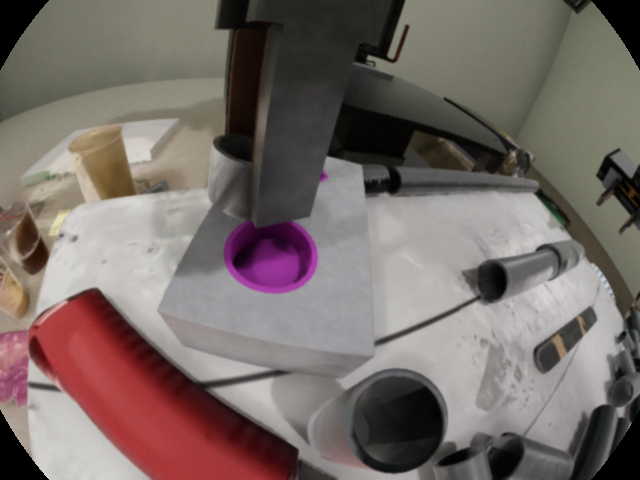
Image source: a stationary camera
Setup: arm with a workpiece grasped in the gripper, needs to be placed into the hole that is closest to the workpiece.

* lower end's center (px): (245, 198)
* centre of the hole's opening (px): (272, 249)
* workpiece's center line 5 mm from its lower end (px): (248, 184)
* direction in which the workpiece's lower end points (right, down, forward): [-0.36, 0.75, 0.56]
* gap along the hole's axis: 13 mm
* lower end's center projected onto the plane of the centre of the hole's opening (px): (244, 225)
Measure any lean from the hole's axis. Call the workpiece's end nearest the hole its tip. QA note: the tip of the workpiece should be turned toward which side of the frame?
Right
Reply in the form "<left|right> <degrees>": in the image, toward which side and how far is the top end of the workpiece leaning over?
right 10
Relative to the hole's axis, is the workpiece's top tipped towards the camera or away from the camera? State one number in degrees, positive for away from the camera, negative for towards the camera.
8
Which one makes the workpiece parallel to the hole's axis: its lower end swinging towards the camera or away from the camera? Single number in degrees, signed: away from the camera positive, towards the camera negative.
8
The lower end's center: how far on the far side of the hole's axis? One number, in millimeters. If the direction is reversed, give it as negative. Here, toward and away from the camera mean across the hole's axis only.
11
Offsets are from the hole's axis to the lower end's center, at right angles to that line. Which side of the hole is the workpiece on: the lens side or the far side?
the far side
